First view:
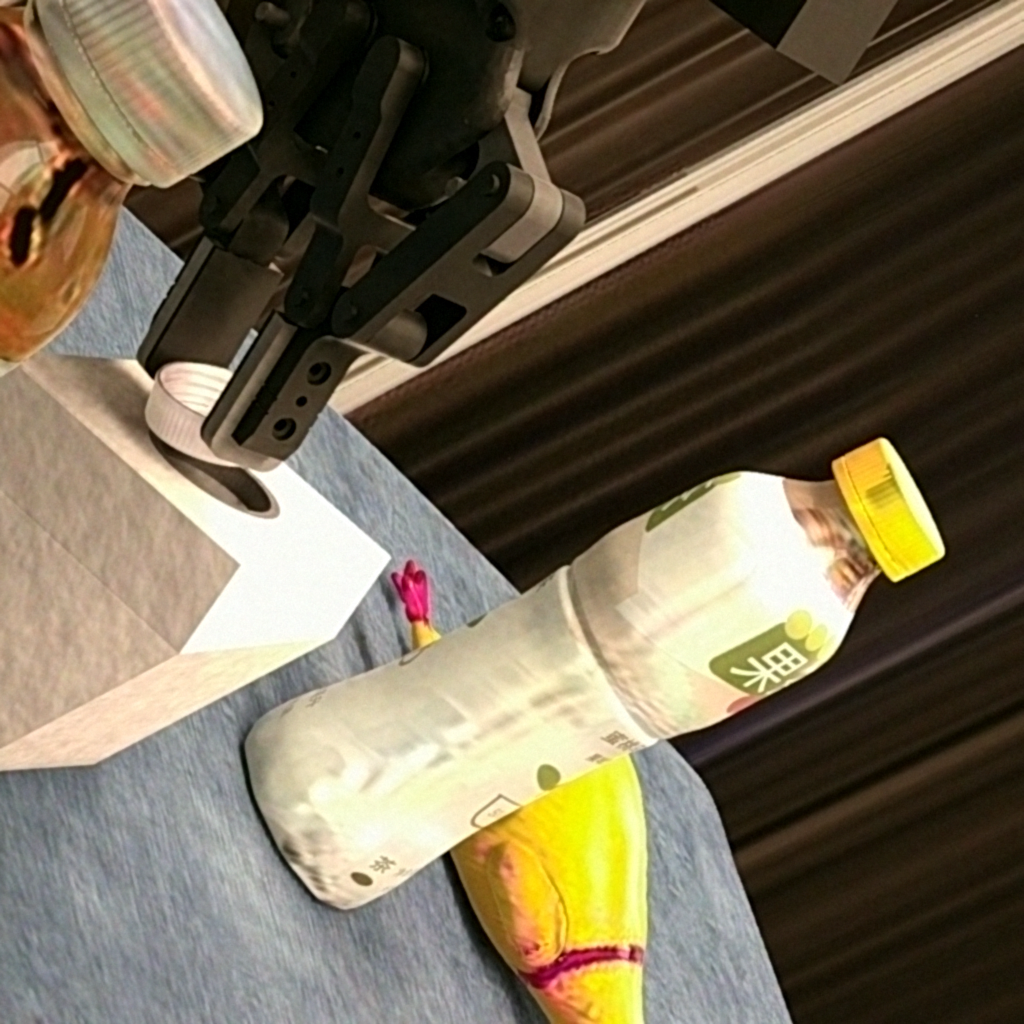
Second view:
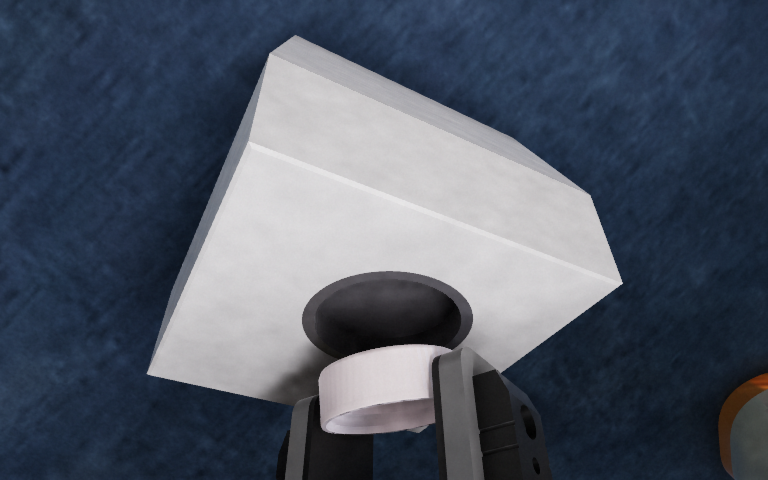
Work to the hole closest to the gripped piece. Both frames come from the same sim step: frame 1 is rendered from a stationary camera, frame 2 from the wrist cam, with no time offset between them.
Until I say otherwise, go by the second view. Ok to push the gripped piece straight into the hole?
Not yet. Swing the gripped piece's back end 7° to the left and 13° toward the viewer, pivoting on its leading end. Shift the gripped piece 7.0 mm toward the viewer. Then guide it straight in.
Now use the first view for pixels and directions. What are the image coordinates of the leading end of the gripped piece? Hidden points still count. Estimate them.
(205, 434)
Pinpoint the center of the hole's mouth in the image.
(215, 471)
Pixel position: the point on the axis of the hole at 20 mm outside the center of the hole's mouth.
(259, 406)
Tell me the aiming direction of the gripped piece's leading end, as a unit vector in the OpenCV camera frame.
[-0.36, 0.85, 0.39]
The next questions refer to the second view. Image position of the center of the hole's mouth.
(387, 324)
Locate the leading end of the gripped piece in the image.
(388, 366)
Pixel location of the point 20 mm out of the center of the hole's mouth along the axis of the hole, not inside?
(388, 408)
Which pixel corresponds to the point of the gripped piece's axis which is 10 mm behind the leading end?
(395, 411)
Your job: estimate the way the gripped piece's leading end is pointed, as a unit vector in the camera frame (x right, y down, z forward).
[-0.14, -0.87, 0.48]
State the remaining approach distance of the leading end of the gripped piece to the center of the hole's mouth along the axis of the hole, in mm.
6.6 mm
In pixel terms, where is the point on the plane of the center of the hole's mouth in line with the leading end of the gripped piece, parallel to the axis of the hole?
(388, 341)
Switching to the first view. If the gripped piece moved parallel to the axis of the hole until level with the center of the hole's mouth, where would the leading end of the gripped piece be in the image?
(191, 456)
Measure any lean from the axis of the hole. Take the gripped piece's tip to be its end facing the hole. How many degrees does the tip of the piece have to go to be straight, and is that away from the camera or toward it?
8°, toward the camera
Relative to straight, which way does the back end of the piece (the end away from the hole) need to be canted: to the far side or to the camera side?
Far side
